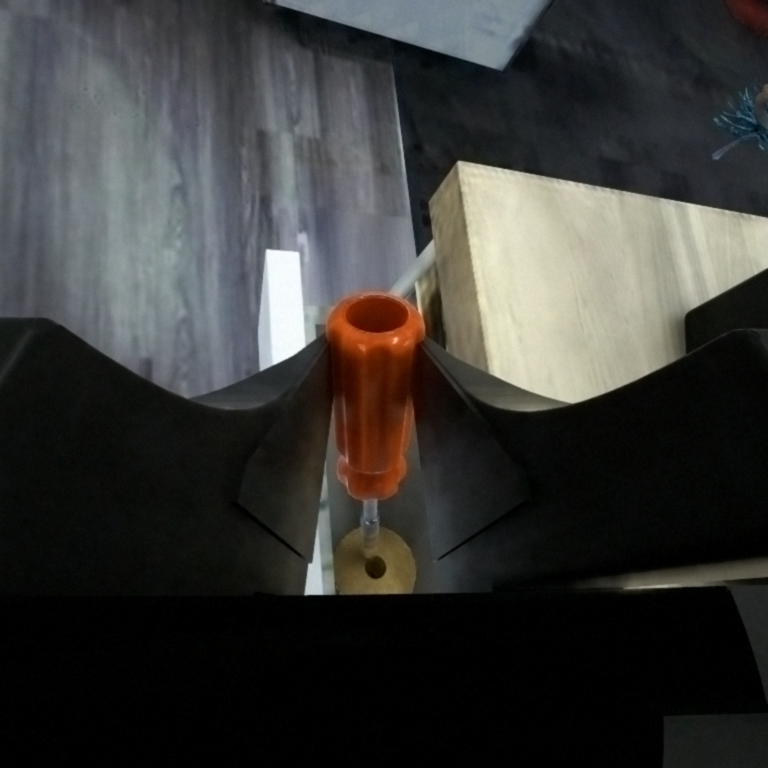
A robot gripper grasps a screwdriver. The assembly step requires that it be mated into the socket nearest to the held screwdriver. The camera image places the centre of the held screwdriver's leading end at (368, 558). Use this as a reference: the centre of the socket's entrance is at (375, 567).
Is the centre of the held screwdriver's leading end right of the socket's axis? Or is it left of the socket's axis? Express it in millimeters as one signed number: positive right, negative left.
-4.8

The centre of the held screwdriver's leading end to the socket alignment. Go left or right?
Right
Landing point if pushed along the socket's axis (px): (368, 559)
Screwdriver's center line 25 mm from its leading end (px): (369, 542)
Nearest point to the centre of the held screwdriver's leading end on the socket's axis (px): (376, 565)

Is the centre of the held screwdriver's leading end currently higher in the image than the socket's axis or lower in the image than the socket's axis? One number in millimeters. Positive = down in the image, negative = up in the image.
-4.3

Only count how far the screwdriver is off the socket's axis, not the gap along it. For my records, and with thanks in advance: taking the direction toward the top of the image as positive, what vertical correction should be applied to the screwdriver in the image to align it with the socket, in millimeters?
-4.3 mm
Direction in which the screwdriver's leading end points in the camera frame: [-0.04, 0.70, 0.72]

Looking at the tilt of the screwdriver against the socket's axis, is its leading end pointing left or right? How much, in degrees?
12° right

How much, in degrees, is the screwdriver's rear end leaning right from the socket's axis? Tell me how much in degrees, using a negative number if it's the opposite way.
-12
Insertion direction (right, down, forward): [-0.24, 0.68, 0.69]
